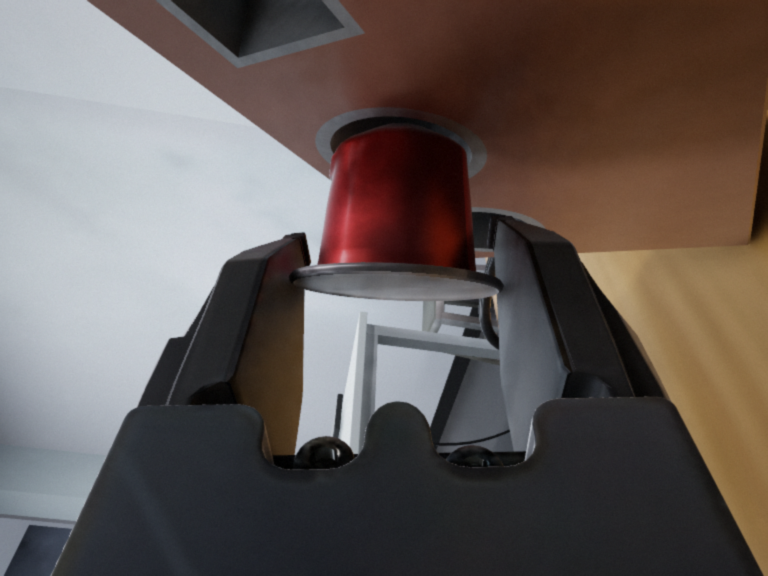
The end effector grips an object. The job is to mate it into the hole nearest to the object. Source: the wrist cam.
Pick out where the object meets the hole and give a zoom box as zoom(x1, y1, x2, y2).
zoom(260, 0, 640, 380)
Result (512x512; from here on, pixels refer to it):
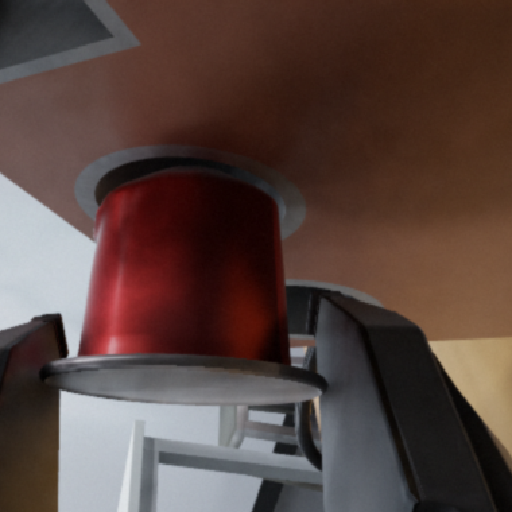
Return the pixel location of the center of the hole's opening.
(189, 207)
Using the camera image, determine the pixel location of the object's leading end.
(191, 182)
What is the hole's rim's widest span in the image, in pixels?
190 px
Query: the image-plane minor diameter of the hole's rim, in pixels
88 px
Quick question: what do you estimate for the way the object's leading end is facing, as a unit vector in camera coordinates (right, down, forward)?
[0.05, -0.99, 0.13]
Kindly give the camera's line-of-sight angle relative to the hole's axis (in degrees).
64 deg
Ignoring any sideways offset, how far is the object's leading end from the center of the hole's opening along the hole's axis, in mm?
1.8 mm
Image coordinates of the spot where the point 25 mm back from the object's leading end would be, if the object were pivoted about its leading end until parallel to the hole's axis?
(171, 361)
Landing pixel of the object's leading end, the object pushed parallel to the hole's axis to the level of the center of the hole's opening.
(193, 170)
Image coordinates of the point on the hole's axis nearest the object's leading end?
(188, 218)
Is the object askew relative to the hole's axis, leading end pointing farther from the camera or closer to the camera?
Closer
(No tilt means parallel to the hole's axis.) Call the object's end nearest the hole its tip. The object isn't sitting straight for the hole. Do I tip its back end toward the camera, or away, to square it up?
Toward
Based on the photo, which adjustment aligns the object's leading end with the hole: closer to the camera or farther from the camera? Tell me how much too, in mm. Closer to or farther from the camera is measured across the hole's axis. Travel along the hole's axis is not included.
Farther, 10.9 mm
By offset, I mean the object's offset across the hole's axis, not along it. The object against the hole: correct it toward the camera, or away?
away
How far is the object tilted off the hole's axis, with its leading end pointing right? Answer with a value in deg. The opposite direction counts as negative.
-4
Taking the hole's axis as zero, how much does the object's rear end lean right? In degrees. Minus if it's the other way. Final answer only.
4
